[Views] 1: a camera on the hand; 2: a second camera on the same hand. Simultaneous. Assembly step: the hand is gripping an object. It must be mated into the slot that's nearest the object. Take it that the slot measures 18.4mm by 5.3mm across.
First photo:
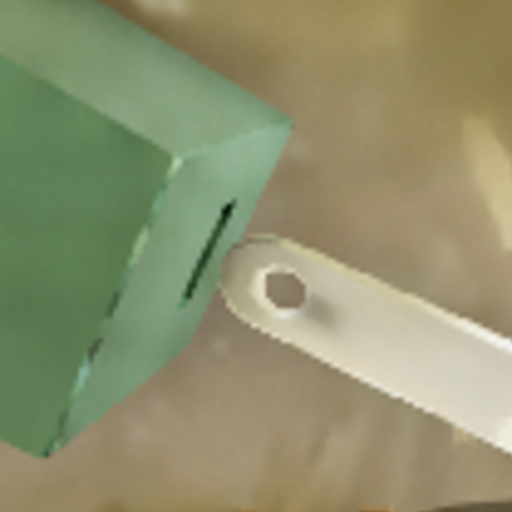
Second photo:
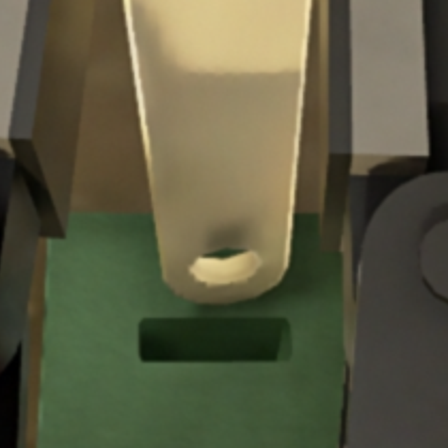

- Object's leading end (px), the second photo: [225, 293]
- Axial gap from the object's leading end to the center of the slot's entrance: 1.3 mm
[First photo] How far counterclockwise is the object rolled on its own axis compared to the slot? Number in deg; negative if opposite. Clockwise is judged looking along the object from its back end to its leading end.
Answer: 4
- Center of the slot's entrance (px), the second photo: [215, 339]
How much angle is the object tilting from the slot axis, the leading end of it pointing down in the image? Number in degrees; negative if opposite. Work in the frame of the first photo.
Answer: 4
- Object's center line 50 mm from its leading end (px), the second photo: [219, 57]
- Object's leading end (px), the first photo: [222, 260]
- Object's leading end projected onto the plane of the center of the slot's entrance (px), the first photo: [214, 256]
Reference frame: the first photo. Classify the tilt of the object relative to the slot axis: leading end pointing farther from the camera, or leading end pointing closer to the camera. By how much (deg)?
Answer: Farther, 1 deg
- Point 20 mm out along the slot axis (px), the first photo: [330, 325]
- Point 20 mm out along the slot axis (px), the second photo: [225, 259]
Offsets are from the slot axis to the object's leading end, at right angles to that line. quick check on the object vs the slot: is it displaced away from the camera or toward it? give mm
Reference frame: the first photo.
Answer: away from the camera, 5.1 mm
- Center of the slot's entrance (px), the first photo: [205, 255]
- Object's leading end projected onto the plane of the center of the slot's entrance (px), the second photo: [224, 298]
